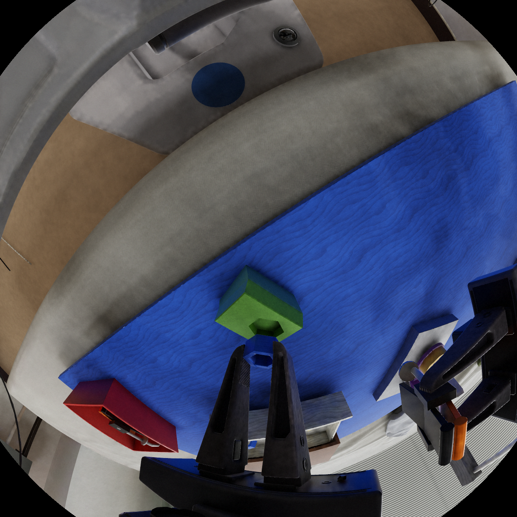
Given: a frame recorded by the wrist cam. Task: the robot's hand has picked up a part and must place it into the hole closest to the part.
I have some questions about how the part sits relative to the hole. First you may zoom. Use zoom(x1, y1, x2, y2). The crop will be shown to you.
zoom(220, 290, 320, 390)
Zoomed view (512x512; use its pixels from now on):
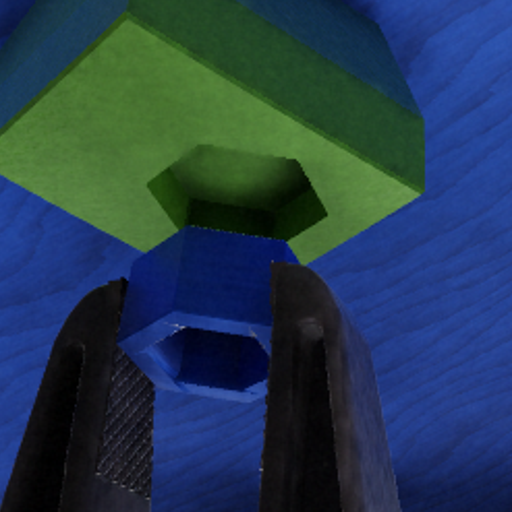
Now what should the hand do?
Shift the part 6.5 mm away from the camera. Then slide it straight in.
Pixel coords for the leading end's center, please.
(225, 276)
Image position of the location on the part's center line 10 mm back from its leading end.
(215, 346)
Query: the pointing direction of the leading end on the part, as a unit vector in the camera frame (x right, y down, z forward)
[0.13, -0.56, 0.82]
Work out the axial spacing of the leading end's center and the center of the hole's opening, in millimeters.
16.8 mm
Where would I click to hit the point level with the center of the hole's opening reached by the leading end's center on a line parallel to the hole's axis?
(240, 171)
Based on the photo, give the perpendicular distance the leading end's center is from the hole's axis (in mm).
6.5 mm
